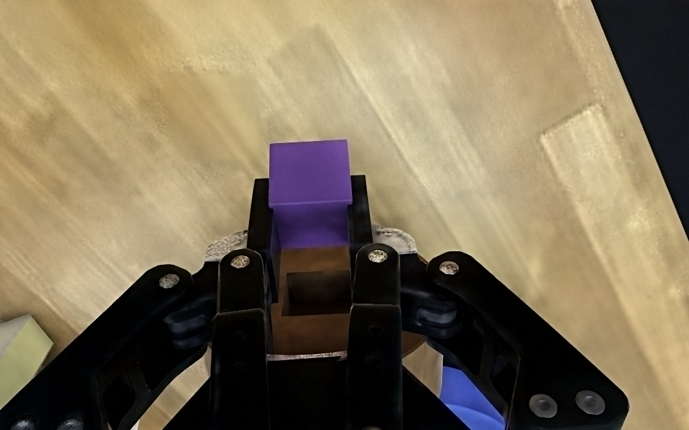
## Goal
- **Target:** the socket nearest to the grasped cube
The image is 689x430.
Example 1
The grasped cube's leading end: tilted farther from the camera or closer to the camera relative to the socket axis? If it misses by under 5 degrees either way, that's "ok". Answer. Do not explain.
farther

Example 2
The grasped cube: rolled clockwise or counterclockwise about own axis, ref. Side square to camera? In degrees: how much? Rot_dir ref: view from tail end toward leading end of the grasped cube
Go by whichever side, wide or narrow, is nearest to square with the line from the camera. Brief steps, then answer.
Across its leading end, its midline runs from [277, 219] to [350, 215]
Square to the camera, that would run from [277, 220] to [350, 213]
So it's rolled about 3° clockwise
Final answer: clockwise, 3 degrees
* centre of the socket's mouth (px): [320, 291]
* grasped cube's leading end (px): [313, 217]
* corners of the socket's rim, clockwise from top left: [286, 272], [355, 269], [358, 312], [281, 316]
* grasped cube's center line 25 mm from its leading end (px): [309, 171]
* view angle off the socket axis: 54 degrees
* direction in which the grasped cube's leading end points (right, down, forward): [0.02, 0.58, 0.81]
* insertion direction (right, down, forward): [0.04, 0.88, 0.48]
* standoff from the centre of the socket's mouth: 32.1 mm
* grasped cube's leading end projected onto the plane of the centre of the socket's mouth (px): [319, 292]
